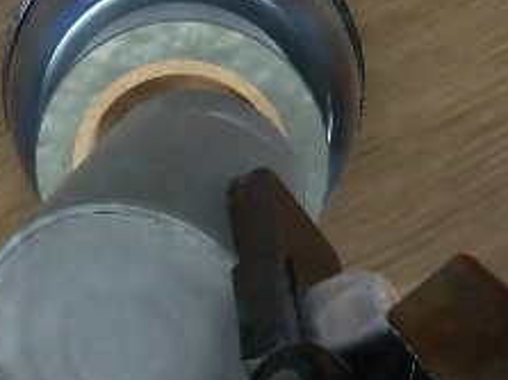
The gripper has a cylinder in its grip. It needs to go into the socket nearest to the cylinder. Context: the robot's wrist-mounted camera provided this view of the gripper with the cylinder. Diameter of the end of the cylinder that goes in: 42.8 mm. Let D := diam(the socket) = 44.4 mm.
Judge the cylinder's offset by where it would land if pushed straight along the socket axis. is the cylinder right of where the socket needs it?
yes
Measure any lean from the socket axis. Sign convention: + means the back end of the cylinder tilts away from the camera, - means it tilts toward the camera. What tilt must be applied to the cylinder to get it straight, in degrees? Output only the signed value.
-2
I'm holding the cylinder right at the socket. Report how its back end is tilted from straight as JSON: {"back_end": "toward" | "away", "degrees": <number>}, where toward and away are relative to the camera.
{"back_end": "away", "degrees": 2}
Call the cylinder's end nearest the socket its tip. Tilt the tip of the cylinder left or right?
Left
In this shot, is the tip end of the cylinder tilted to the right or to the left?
It's tilted to the right.
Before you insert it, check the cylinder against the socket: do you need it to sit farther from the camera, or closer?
Farther
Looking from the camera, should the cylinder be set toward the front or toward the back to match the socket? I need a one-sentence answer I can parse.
It should be set toward the back.
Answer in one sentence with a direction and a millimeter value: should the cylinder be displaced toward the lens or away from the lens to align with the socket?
It should be displaced 2.8 mm away from the lens.
